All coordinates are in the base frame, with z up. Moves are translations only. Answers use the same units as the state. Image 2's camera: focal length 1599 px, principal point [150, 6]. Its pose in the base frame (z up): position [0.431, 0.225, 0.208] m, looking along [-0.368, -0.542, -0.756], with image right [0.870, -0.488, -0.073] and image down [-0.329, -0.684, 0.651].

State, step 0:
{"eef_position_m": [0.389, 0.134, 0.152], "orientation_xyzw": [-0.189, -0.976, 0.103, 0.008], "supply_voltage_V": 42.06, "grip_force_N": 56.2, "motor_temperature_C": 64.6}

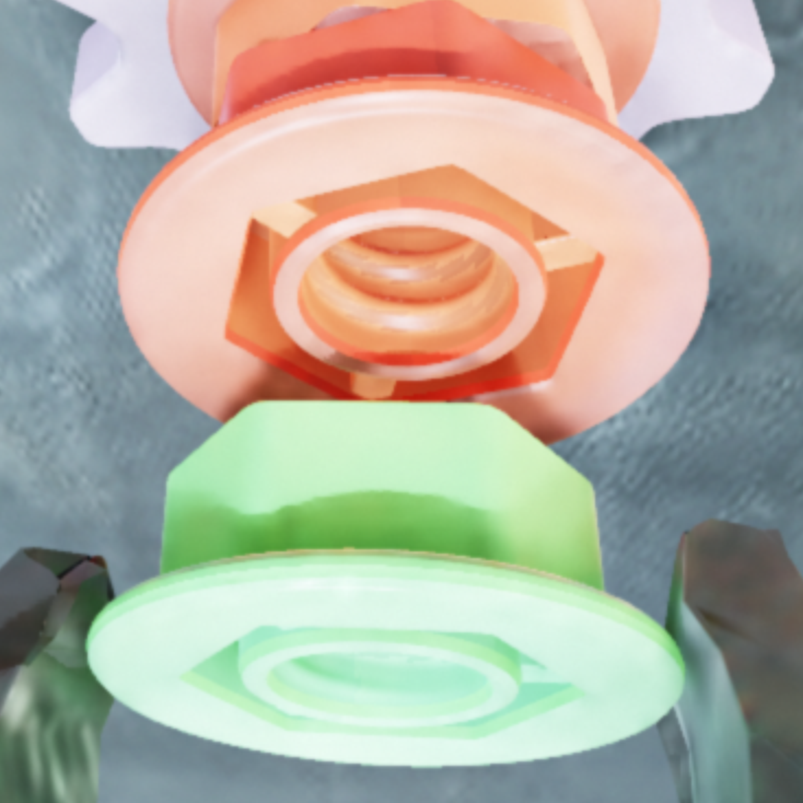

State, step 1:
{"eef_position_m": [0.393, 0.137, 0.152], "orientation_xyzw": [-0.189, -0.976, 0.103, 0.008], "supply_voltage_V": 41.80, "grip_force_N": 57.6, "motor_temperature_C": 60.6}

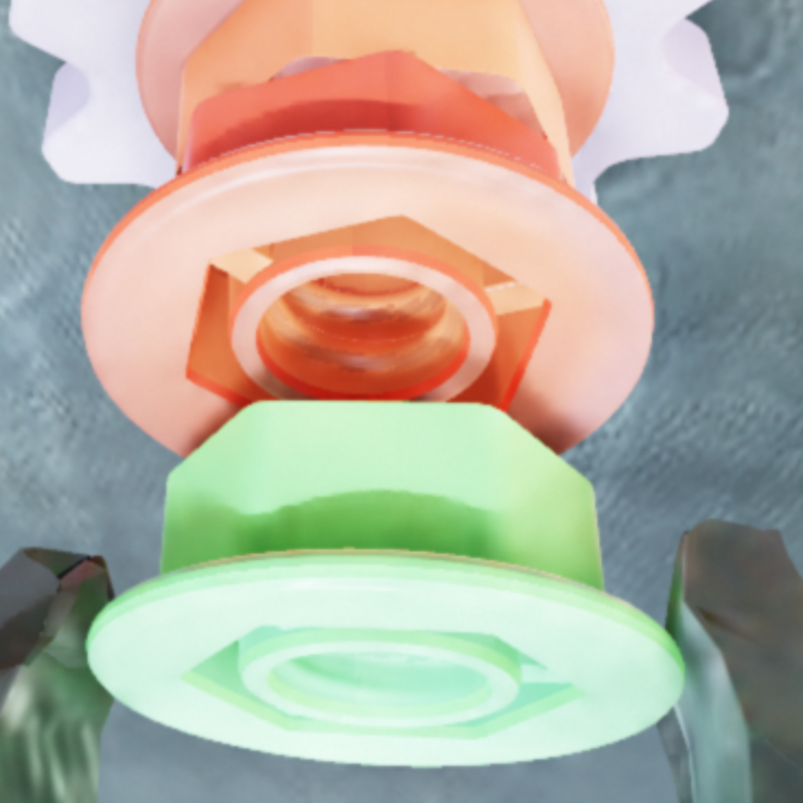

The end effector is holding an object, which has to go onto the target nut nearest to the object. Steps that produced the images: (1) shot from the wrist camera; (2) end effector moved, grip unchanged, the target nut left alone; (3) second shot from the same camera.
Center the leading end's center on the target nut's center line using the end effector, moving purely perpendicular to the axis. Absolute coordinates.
[0.396, 0.146, 0.152]

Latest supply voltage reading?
41.80 V
